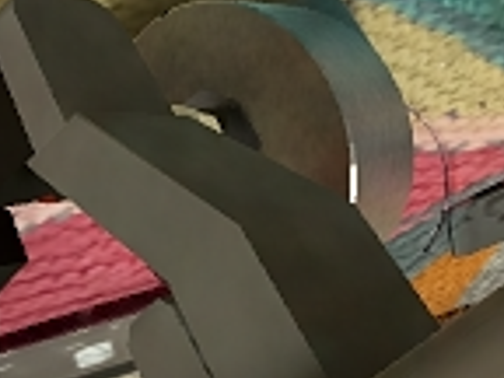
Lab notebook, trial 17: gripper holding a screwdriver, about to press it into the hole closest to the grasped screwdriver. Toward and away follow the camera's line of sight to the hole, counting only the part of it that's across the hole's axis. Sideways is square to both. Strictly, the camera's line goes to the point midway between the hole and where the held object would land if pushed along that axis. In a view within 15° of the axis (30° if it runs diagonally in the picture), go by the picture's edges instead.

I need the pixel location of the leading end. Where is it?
[191, 159]
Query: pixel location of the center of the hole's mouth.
[211, 149]
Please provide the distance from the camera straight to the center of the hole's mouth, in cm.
13.0 cm
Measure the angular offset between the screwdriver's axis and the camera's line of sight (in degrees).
39°
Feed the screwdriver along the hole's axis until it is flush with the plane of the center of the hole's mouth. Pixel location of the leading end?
[211, 155]
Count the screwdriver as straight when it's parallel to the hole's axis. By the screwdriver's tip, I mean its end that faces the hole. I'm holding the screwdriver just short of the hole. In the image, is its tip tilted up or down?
Down
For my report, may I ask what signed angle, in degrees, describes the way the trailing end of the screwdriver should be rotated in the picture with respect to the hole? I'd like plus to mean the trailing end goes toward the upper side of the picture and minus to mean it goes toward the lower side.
-10°
